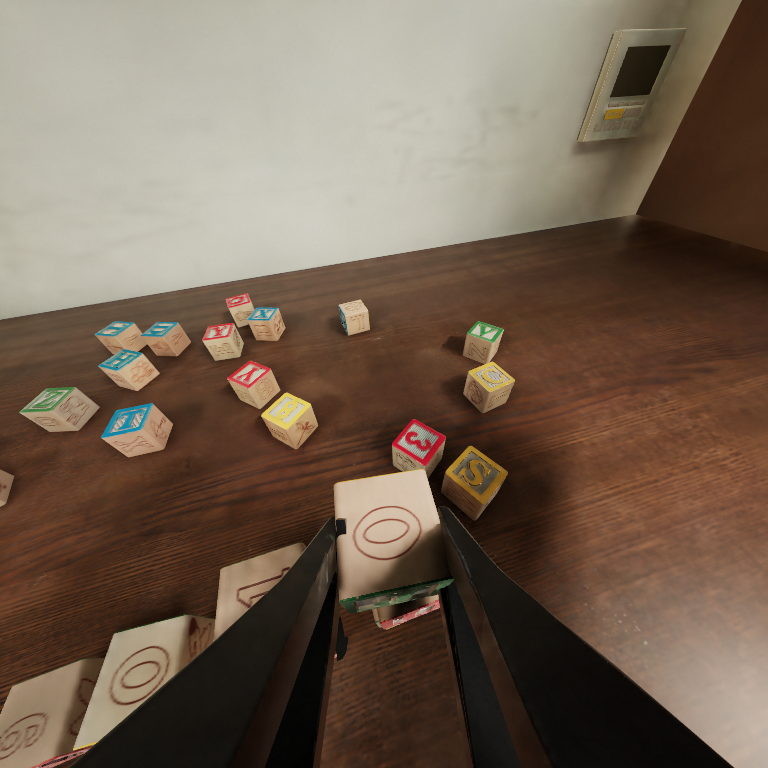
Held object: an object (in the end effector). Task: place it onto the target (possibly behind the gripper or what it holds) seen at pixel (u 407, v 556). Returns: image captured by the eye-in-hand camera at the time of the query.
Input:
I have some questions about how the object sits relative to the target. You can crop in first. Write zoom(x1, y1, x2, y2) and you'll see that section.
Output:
zoom(300, 460, 530, 690)
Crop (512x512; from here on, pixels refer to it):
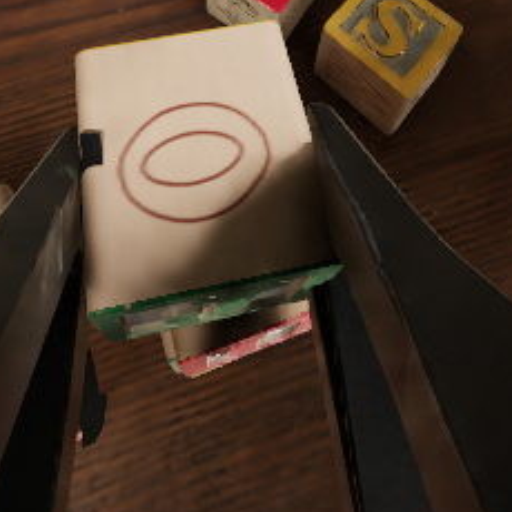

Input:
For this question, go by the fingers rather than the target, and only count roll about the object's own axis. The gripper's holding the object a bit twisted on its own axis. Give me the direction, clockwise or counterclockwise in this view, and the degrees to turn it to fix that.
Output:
Clockwise, 8°

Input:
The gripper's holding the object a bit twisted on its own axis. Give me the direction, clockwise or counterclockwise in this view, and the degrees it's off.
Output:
Counterclockwise, 8°

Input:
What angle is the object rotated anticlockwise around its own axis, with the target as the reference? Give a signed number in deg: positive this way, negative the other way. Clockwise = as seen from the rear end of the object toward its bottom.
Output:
-7

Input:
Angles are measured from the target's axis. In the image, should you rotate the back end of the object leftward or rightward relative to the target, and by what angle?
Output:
Leftward, 3°

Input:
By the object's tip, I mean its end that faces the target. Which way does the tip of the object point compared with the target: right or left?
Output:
Left
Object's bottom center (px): [194, 204]
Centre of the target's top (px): [239, 215]
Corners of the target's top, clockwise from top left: [132, 148], [287, 98], [365, 293], [178, 366]
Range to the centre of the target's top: 11.9 cm

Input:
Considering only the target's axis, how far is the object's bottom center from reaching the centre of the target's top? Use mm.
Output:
Unclear when looking along the axis: probably 0 to 11 mm. A side view would settle it.
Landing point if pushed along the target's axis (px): [194, 209]
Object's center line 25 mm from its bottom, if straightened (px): [186, 153]
